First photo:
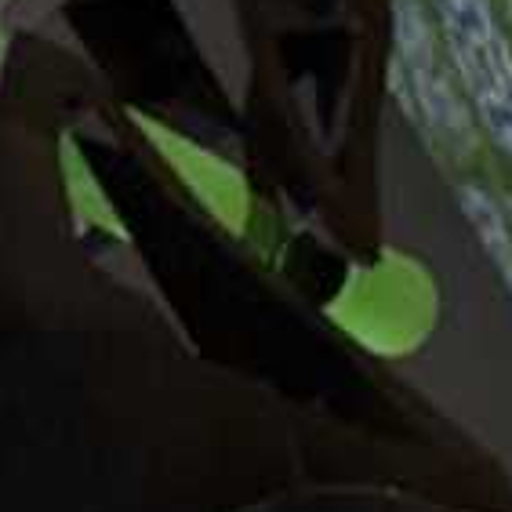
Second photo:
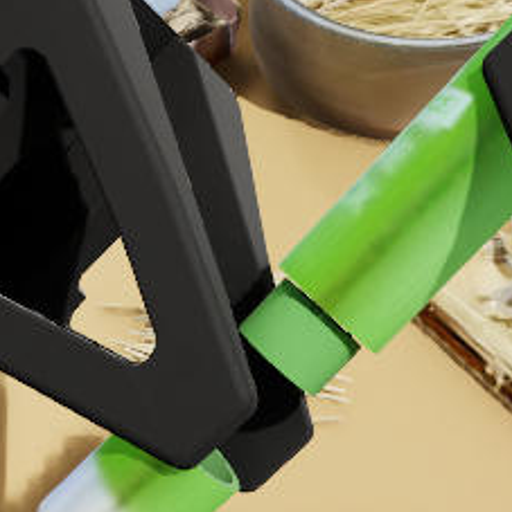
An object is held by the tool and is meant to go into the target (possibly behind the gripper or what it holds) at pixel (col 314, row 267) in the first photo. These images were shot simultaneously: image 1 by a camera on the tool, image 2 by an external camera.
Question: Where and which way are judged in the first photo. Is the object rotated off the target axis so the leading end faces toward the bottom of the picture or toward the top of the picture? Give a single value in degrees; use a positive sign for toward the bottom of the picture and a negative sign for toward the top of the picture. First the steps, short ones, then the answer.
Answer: Leading end at (249, 239)
30 mm back along its center line: (122, 170)
If it were straight, that would be at (122, 178)
The difference has a component of 6.5 px toward the top of the picture
At about 6.24 px/mm, that's 6.5 / 6.24 = 1.0 mm
Its rear end leans asin(1.0 / 30) = 2° that way, so its leading end points toward the bottom of the picture
Final answer: 2
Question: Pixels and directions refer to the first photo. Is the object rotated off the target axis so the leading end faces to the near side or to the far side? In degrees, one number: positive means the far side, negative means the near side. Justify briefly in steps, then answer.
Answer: If it were straight, the object would be seen about 47° from end-on
It's seen about 49° from end-on
Its rear end leans 49 - 47 = 2° to the far side, so its leading end points to the near side
Final answer: -2
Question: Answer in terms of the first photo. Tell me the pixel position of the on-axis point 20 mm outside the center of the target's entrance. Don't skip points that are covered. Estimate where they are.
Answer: (240, 231)
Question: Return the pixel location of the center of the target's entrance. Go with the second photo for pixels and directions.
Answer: (193, 442)
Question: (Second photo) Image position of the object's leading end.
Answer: (276, 362)
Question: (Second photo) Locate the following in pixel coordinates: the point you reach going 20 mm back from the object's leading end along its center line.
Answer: (375, 258)
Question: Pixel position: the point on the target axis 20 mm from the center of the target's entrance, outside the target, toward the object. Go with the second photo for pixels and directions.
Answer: (292, 348)
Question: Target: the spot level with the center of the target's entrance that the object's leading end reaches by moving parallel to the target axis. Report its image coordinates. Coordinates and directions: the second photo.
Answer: (192, 442)
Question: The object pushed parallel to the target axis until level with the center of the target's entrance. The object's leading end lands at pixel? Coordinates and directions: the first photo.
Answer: (312, 269)
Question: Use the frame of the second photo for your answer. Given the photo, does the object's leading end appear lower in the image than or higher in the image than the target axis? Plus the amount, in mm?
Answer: higher, 0.2 mm
